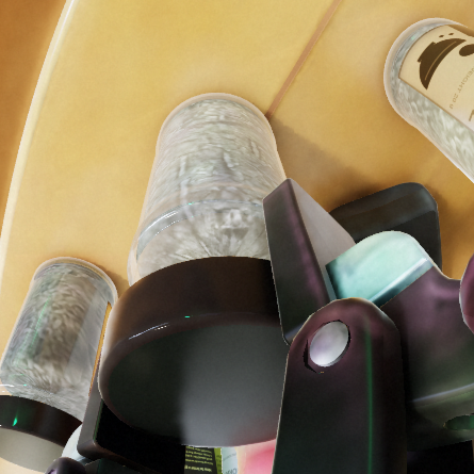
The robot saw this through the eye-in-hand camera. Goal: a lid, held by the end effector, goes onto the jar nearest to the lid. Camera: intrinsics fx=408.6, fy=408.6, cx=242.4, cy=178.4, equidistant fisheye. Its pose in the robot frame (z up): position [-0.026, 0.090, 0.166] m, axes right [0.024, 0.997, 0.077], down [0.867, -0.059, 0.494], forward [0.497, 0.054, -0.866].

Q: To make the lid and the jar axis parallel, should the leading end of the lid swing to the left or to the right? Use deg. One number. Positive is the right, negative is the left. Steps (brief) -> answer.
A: Leading end at x=223, y=343
10 mm back along its center line: x=227, y=386
If it were straight, that would be at x=226, y=386
The difference has a component of 0.9 px to the right
At about 5.7 px/mm, that's 0.9 / 5.7 = 0.2 mm
Its tail end leans asin(0.2 / 10) = 1° that way, so its leading end points to the left
Answer: 1

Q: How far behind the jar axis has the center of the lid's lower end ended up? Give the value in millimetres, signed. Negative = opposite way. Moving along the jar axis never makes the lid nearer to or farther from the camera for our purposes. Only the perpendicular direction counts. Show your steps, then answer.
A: Leading end at x=223, y=343, jar at x=222, y=283
Gap along the axis ≈ 18.9 mm
Pushed straight on, it lands at x=220, y=276
Its miss has a component of 6.5 px toward the viewer
Scale that way ≈ 3.14 px/mm
Offset = 6.5 / 3.14 = 2.1 mm
Answer: -2.1

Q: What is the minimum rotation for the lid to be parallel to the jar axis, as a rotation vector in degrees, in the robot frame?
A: [1, 1, 0]

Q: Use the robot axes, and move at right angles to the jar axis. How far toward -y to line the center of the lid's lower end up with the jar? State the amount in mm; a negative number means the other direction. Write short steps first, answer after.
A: Move to the right ≈ 0.4 mm, along [0.02, 1.00, 0.00]
Move away from the viewer ≈ 2.1 mm, along [1.00, -0.02, 0.00]
y: 0.4 × 1.0 + 2.1 × -0.02 = 0.4 mm
Answer: -0.4

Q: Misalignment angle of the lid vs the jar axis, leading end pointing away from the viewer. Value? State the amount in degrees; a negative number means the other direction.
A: 1

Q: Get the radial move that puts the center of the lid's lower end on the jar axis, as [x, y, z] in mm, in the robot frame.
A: [2.1, 0.3, 0.0]

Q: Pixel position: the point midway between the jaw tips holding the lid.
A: x=220, y=281

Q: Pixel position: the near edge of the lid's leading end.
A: x=218, y=254

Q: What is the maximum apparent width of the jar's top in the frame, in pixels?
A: 189 px

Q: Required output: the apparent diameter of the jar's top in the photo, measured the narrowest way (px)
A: 136 px

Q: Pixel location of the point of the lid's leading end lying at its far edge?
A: x=227, y=400

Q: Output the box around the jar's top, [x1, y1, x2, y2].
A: [126, 204, 315, 340]

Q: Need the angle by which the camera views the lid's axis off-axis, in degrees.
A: 52°

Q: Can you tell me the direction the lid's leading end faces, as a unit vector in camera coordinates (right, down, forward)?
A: [-0.09, -0.48, 0.87]
